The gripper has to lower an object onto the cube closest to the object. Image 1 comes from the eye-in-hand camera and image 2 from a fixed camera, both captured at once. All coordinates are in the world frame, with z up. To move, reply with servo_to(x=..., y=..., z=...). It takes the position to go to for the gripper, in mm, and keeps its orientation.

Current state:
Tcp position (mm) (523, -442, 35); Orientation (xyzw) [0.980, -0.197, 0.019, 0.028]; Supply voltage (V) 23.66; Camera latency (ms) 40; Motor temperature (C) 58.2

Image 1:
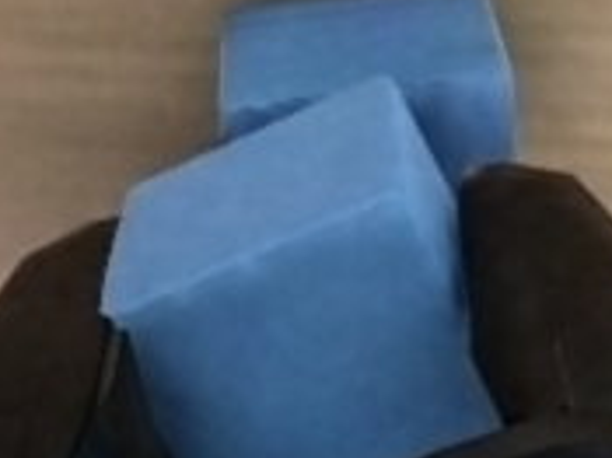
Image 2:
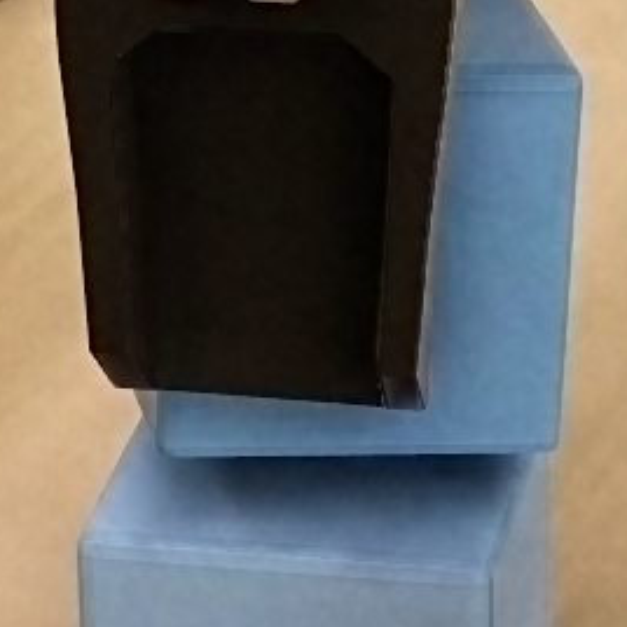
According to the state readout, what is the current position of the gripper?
(523, -442, 35)

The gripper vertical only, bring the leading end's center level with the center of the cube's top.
servo_to(x=523, y=-442, z=32)
